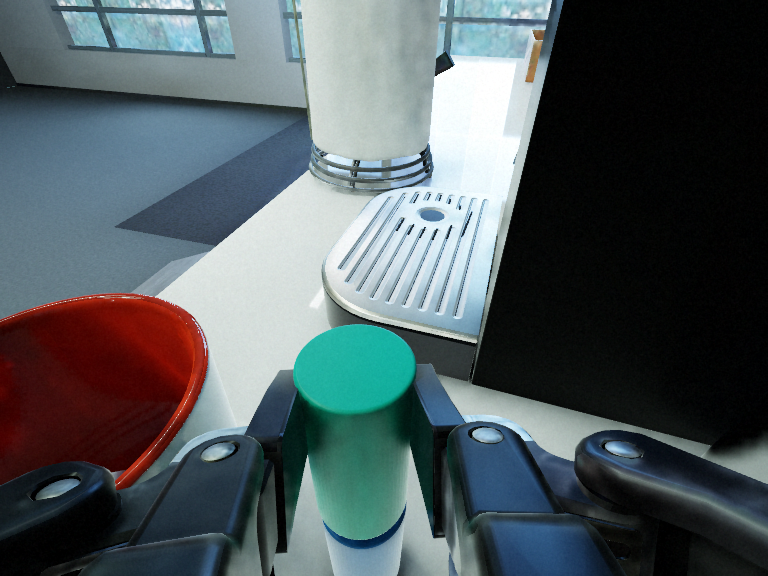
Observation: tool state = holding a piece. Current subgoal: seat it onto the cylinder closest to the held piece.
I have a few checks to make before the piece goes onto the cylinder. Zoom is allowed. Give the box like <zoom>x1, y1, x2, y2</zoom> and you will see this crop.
<zoom>170, 286, 460, 576</zoom>
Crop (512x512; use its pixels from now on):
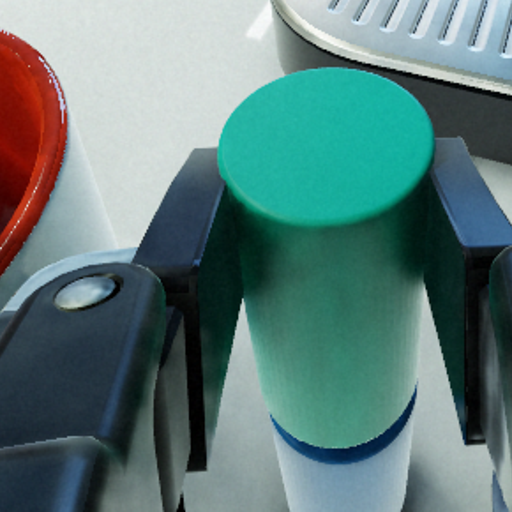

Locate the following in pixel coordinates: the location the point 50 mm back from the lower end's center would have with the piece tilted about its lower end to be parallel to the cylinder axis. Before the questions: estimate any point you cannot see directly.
(328, 199)

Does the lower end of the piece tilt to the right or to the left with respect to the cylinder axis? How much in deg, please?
left, 0.3°

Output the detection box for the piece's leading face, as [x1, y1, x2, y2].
[258, 290, 418, 449]

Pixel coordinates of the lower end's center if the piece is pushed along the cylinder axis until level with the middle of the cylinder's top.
(340, 378)

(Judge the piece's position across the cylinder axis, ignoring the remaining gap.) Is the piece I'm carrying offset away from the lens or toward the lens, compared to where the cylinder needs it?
It's offset toward the lens.

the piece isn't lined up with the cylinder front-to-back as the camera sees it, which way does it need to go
back, away from the camera

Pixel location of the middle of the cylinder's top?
(341, 374)

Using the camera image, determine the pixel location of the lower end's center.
(339, 362)

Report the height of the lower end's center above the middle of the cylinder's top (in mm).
6.9 mm

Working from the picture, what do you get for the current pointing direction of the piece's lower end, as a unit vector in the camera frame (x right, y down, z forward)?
[-0.01, 0.82, 0.57]

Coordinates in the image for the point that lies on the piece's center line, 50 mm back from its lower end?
(329, 179)

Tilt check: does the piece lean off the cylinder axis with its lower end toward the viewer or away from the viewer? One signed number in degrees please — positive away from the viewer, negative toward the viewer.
-4.0

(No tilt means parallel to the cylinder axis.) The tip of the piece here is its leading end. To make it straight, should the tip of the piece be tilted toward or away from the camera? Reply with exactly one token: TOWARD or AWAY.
AWAY
